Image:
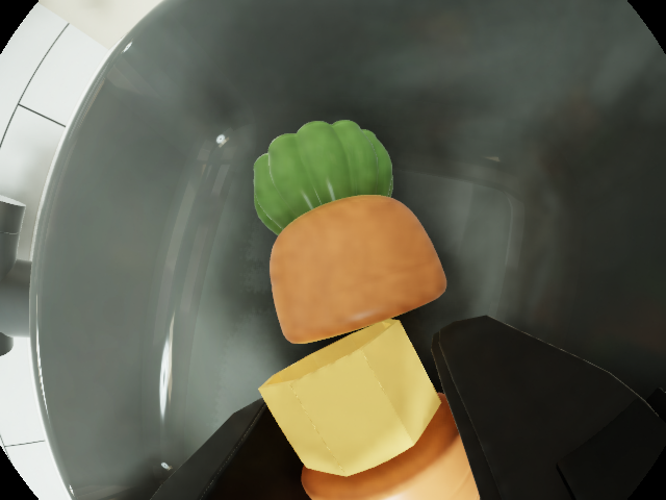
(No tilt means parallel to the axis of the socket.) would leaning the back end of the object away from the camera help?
no
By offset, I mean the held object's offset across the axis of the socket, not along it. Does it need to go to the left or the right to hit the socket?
right
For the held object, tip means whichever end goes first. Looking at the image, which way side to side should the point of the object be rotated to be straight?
Right
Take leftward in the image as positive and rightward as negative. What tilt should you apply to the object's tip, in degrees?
-10°
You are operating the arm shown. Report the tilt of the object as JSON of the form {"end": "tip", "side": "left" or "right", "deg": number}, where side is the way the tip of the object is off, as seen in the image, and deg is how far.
{"end": "tip", "side": "left", "deg": 10}
